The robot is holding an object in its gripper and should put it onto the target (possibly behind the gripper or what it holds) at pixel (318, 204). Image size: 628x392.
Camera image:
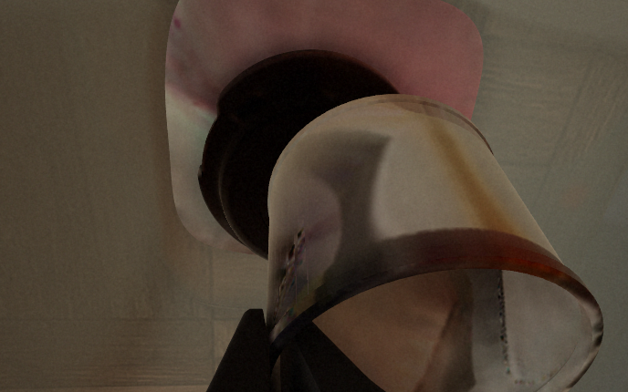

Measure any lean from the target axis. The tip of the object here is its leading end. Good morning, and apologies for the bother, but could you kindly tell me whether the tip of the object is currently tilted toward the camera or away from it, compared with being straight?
Toward
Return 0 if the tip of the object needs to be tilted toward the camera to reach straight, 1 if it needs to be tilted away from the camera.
1
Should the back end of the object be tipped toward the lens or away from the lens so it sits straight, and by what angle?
Toward the lens, 6°
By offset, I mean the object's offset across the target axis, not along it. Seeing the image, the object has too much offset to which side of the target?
The right
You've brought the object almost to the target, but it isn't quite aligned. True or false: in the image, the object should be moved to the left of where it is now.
True
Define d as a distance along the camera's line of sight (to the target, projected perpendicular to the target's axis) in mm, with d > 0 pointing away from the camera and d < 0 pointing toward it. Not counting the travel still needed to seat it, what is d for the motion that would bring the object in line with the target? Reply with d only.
12.4
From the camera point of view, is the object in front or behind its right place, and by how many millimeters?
In front, 12.4 mm
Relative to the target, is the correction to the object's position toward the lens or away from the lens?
Away from the lens
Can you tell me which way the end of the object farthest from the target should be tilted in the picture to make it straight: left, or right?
Right
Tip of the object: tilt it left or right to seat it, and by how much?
Left by 3°
